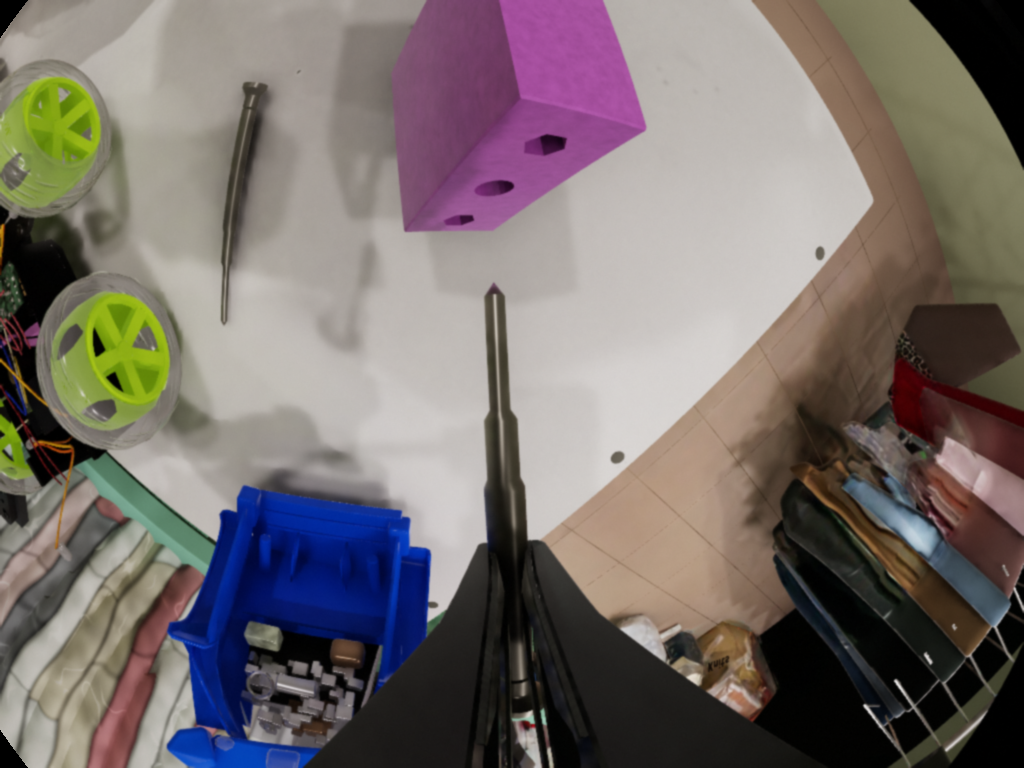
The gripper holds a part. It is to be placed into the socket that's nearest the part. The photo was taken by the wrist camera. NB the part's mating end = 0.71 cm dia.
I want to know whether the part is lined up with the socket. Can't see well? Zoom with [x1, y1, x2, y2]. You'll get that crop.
[280, 120, 620, 460]
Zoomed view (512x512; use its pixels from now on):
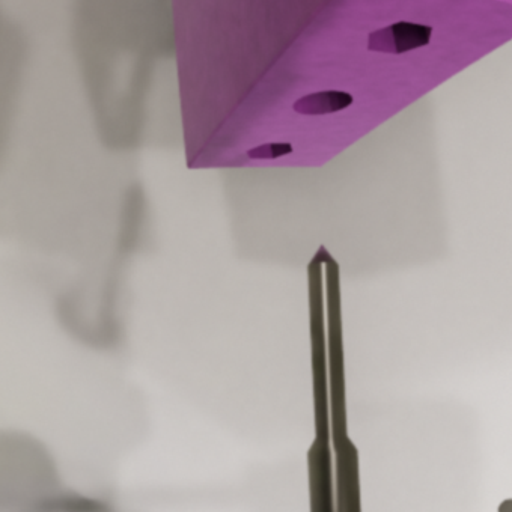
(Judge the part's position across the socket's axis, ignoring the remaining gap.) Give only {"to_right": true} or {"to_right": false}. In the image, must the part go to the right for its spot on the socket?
{"to_right": true}
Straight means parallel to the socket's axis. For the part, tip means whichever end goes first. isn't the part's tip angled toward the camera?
no
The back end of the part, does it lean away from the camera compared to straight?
No
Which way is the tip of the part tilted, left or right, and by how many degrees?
Right, 6 degrees
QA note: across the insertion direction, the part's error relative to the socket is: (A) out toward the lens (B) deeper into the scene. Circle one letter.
B
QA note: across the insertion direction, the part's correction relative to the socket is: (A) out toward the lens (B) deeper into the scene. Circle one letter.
A
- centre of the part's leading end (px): (321, 244)
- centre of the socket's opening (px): (322, 103)
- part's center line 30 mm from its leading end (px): (332, 455)
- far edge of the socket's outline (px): (323, 114)
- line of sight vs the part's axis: 77°
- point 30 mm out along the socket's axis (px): (353, 306)
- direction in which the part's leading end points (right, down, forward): [-0.05, -1.00, -0.01]
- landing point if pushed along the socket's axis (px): (302, 114)
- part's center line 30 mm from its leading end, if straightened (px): (353, 451)
